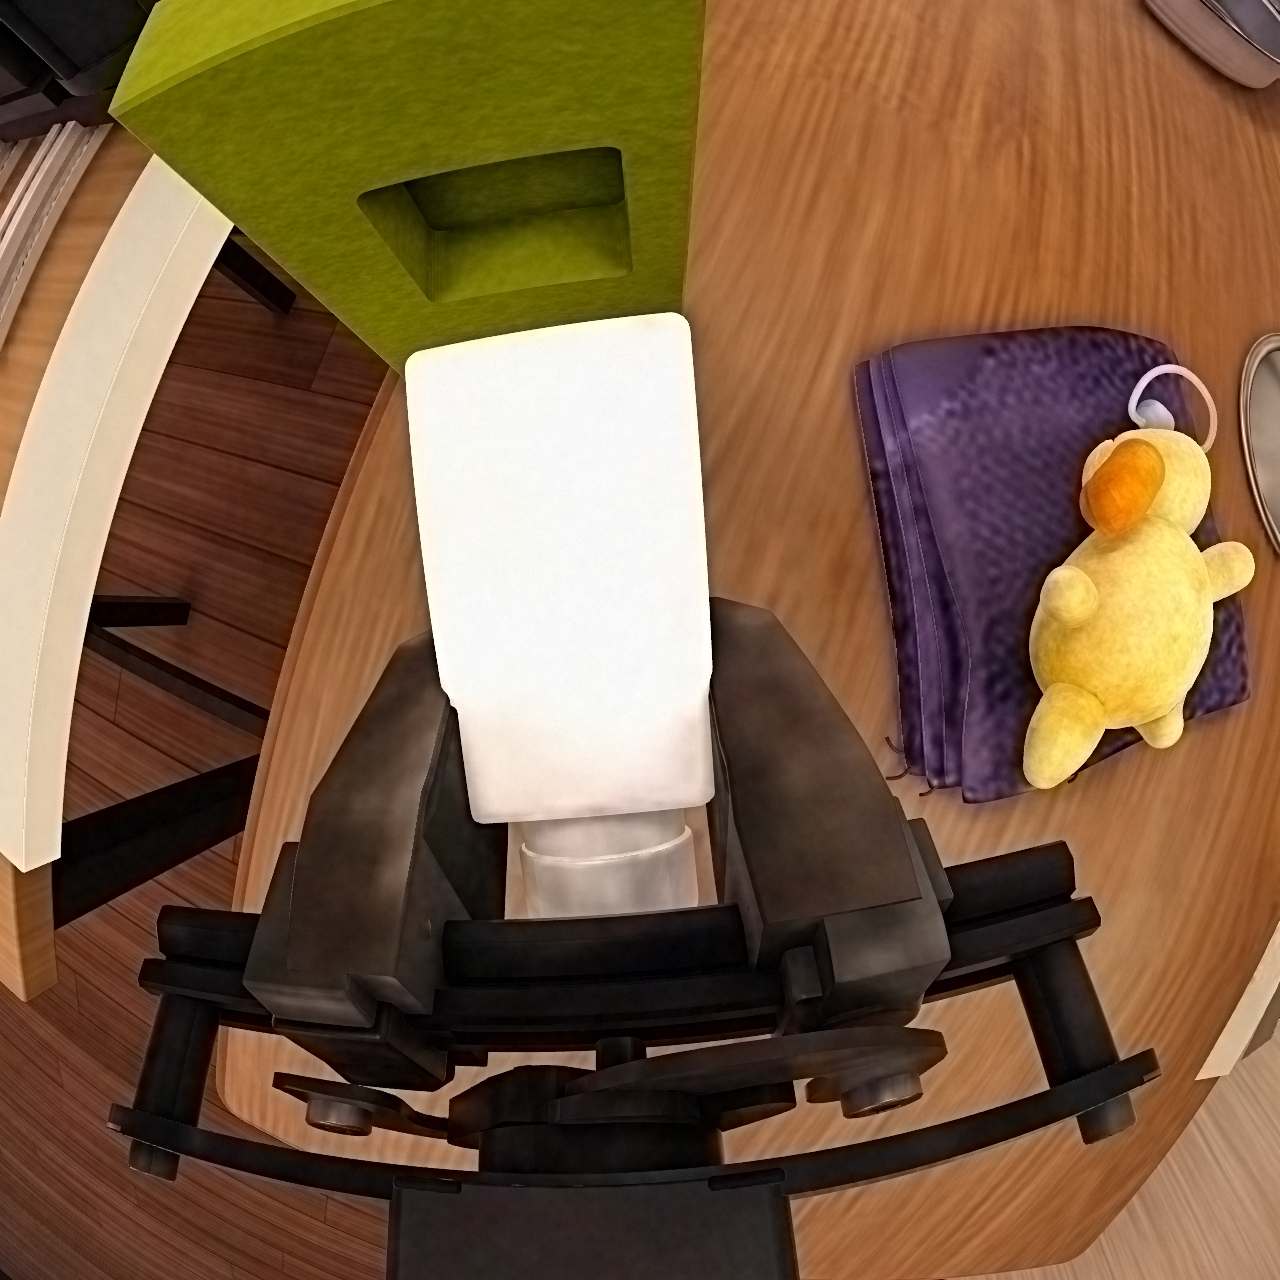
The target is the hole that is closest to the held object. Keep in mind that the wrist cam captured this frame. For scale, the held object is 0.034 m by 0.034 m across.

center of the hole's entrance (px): (509, 234)
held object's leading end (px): (561, 385)
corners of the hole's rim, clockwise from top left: (350, 195), (623, 144), (633, 275), (432, 305)
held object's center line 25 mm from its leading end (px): (576, 560)
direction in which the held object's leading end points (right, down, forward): [-0.10, -0.99, 0.08]
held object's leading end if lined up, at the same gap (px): (515, 384)
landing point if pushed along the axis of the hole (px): (552, 237)

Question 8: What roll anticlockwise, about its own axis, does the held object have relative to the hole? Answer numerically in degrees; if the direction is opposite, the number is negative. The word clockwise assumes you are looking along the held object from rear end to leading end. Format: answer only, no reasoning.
0

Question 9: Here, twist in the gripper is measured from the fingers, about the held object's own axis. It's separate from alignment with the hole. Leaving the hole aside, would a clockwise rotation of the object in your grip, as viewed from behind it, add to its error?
No

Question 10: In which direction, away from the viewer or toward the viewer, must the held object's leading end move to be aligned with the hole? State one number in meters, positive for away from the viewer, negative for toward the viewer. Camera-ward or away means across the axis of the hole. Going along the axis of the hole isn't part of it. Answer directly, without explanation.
-0.002

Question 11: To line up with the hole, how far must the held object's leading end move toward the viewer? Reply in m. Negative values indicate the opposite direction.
+0.002

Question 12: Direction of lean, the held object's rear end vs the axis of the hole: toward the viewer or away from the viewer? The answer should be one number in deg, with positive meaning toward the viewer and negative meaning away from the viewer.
+6

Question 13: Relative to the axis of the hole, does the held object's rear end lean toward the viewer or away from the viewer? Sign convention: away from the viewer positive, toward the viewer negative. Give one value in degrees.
-6

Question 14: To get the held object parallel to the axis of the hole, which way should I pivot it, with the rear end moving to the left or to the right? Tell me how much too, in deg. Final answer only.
0°
